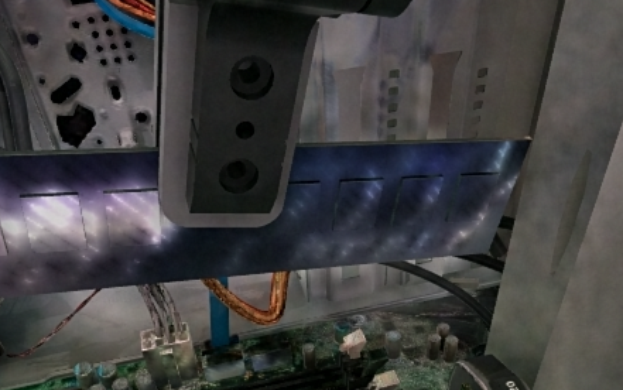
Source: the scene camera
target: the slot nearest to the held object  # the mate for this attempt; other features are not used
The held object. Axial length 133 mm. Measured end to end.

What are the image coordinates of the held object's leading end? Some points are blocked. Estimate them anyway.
[506, 198]
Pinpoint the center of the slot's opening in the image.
[568, 218]
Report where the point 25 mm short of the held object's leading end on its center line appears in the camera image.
[408, 204]
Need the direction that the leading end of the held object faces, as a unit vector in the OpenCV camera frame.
[0.95, -0.11, 0.29]
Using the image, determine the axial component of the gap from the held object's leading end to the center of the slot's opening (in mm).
5.0
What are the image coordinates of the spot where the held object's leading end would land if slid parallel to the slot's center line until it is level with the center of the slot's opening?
[526, 194]
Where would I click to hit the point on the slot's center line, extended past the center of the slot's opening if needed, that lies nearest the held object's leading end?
[546, 222]
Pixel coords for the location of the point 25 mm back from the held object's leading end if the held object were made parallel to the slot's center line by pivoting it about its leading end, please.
[403, 218]
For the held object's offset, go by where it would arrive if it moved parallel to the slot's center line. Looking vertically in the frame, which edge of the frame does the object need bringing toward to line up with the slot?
The bottom edge
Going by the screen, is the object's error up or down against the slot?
The error is up on the screen.
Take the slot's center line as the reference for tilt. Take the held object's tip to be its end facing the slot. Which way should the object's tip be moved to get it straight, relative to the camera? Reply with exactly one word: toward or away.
toward
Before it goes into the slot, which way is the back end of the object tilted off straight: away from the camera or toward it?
The back end is tilted 9° toward the camera.
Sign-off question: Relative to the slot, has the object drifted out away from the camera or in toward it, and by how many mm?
Out away from the camera, 15.4 mm
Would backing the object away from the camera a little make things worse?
Yes
